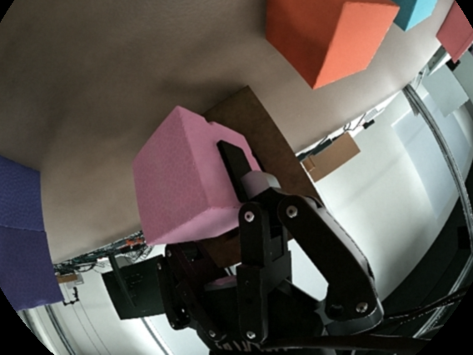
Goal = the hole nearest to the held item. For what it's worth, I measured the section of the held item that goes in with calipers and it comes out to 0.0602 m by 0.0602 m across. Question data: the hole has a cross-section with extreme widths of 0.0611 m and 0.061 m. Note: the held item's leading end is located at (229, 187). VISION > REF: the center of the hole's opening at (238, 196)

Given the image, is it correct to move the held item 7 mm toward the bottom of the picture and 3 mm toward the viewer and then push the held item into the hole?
No. Swing the held item's tail end 19° toward the viewer, pivoting on its leading end. Then make that move, and push it straight in.

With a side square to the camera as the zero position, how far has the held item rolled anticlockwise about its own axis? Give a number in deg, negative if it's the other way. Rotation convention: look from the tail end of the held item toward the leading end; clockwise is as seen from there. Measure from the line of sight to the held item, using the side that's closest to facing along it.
32

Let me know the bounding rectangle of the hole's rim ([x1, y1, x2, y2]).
[194, 147, 288, 243]

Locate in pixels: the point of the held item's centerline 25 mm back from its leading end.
(207, 186)

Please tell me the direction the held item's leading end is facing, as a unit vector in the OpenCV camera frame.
[0.58, 0.18, 0.79]

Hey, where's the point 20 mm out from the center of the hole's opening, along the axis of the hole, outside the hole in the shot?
(230, 196)

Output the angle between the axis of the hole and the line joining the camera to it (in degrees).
16

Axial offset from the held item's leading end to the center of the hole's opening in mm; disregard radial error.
Hard to tell from this far: roughly 5 to 21 mm. A closer look would settle it.

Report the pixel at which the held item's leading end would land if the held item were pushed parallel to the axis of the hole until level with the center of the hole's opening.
(235, 188)
